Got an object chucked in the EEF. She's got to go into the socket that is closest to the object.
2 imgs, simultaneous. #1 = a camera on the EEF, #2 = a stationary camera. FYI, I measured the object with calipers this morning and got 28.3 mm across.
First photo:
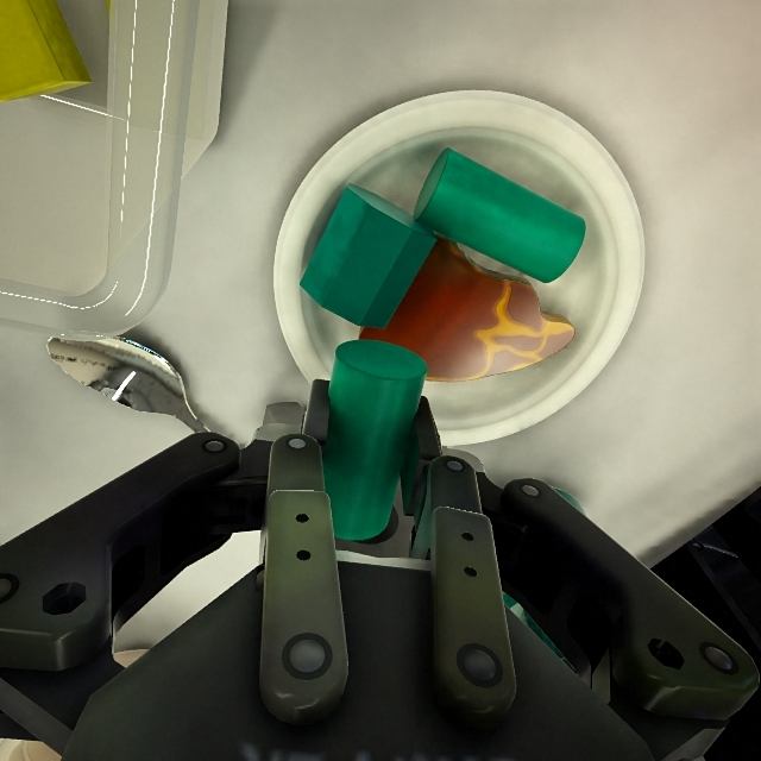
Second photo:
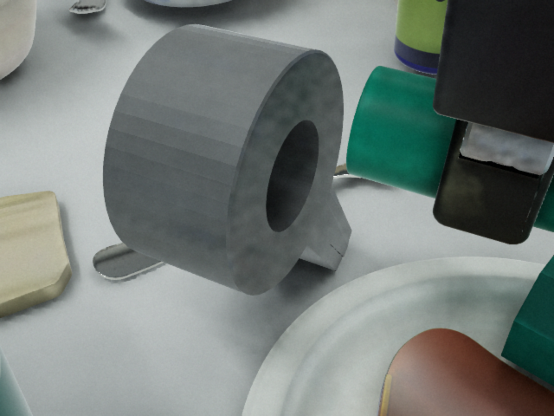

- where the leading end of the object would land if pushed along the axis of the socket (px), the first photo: (337, 543)
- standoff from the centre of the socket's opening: 16.0 mm
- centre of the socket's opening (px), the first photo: (360, 512)
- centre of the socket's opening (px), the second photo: (294, 176)
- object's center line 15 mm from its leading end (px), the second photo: (421, 135)
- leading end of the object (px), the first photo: (349, 511)
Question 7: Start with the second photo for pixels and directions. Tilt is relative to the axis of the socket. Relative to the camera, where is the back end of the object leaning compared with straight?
Away from the camera
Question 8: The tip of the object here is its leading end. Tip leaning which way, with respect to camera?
Toward the camera.
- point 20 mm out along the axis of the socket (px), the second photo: (362, 197)
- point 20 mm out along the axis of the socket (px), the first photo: (374, 474)
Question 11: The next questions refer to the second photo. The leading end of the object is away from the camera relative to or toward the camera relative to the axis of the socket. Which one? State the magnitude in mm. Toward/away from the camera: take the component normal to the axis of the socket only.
toward, 4.2 mm
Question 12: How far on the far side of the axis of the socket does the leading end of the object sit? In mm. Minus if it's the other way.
-4.2
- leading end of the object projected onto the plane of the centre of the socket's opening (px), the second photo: (307, 106)
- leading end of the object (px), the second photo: (363, 120)
